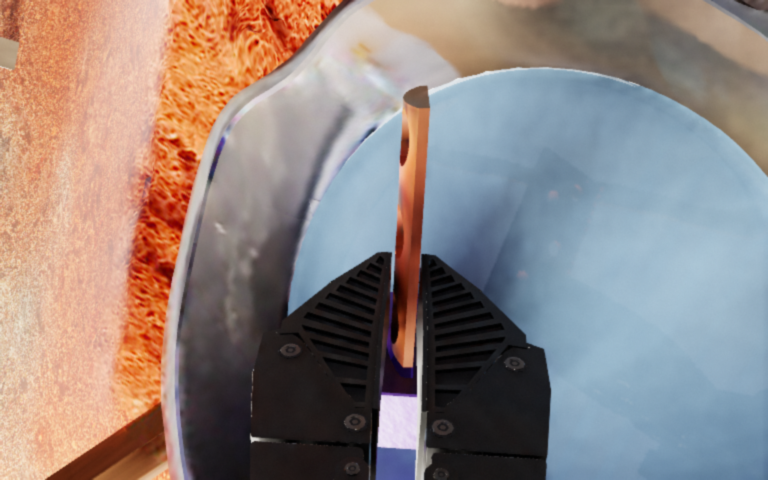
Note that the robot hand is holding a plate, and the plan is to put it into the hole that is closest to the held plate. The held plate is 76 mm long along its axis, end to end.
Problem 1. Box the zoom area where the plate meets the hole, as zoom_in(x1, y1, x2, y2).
zoom_in(190, 20, 650, 480)
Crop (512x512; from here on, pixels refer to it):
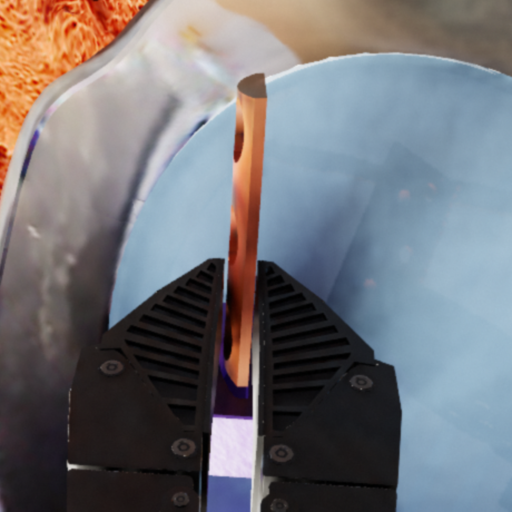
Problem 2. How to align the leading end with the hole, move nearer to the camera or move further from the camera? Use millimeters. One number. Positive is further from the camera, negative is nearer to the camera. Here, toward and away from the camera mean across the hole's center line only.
2.5
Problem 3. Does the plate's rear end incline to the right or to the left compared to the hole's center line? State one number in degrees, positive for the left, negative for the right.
1
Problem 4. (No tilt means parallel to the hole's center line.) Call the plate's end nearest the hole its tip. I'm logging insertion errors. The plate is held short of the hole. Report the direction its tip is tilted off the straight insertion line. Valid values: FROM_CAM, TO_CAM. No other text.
TO_CAM
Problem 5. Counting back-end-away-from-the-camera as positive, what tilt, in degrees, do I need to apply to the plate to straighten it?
-10 degrees
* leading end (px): x=235, y=353
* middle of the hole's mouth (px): x=234, y=353
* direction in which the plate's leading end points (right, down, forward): [-0.03, 0.93, 0.36]
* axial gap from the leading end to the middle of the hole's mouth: 2.2 mm
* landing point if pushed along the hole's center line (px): x=235, y=359
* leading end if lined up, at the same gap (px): x=234, y=347
